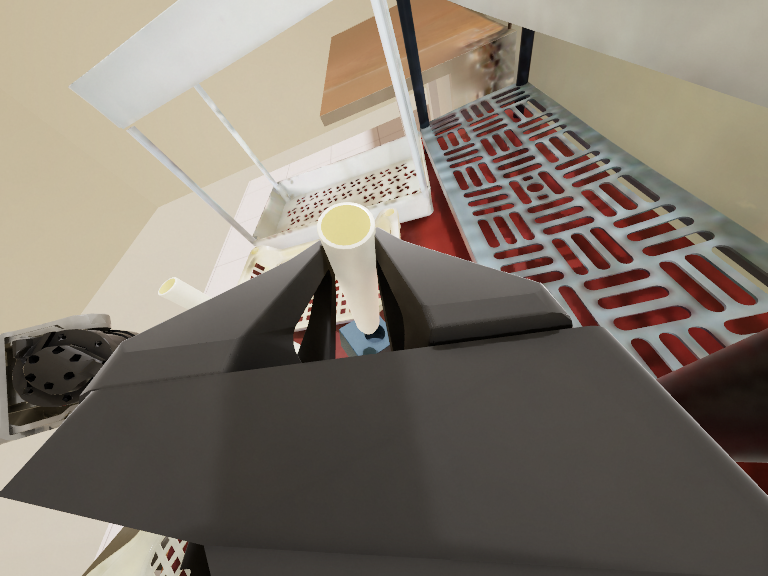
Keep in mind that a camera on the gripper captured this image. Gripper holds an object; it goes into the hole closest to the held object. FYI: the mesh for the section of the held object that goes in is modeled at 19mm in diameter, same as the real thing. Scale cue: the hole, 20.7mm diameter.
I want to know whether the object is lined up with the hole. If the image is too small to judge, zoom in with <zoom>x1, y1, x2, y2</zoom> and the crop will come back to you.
<zoom>300, 250, 430, 380</zoom>
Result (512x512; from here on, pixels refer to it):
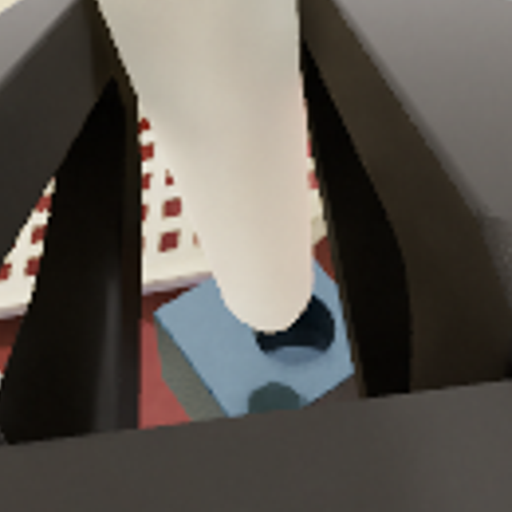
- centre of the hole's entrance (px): [294, 326]
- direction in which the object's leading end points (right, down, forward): [0.00, 0.39, 0.92]
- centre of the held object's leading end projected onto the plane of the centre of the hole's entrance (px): [267, 353]
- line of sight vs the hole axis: 27°

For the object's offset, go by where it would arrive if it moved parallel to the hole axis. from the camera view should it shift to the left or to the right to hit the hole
to the right

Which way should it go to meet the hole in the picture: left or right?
Right
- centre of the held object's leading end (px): [271, 299]

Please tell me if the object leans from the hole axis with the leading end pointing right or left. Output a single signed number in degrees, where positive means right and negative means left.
+4
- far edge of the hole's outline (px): [296, 290]
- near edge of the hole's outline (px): [291, 365]

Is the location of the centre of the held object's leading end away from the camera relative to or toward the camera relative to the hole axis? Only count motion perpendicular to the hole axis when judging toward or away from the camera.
toward
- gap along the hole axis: 28 mm
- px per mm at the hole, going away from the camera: 3.6

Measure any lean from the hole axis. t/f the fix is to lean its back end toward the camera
false

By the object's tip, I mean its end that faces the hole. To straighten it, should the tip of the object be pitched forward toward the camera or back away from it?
The tip should be pitched forward toward the camera.
